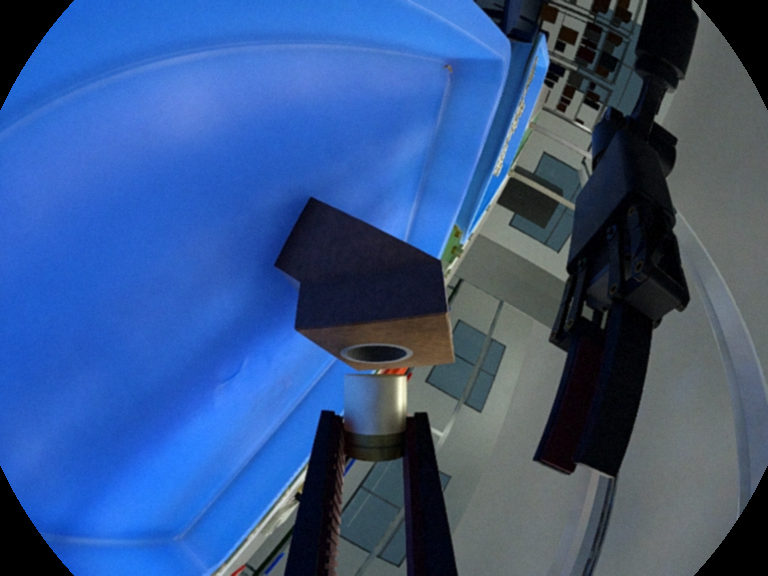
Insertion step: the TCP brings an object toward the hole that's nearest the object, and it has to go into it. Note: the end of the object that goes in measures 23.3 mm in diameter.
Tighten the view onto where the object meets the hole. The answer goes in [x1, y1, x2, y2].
[310, 300, 480, 470]
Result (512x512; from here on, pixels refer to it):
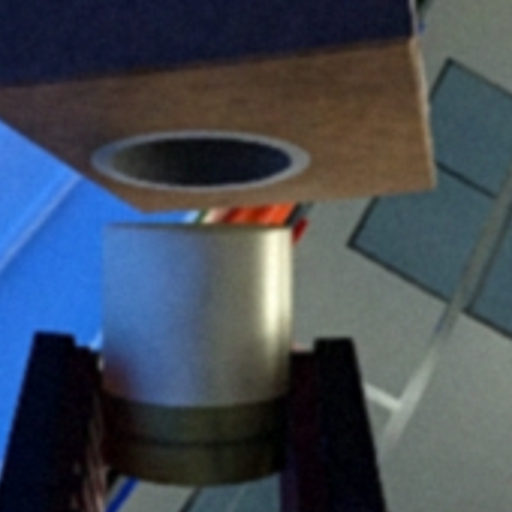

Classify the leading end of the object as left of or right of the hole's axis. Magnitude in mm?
0.4 mm left

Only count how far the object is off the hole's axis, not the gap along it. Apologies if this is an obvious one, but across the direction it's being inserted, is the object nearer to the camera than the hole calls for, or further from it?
nearer

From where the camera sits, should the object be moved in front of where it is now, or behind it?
behind

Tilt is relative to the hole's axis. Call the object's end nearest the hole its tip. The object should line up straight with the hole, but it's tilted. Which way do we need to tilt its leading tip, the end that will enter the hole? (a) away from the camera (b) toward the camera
a

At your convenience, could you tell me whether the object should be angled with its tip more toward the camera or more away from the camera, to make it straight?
Away

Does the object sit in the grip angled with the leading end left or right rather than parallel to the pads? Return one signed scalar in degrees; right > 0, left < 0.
-1

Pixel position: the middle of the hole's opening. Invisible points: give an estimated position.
(200, 164)

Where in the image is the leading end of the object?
(197, 225)

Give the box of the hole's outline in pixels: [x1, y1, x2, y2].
[109, 137, 291, 186]

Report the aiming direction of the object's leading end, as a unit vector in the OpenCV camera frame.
[0.00, -0.96, 0.26]

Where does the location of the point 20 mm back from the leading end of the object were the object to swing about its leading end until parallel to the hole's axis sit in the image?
(198, 386)

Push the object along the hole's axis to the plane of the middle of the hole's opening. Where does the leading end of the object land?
(197, 152)
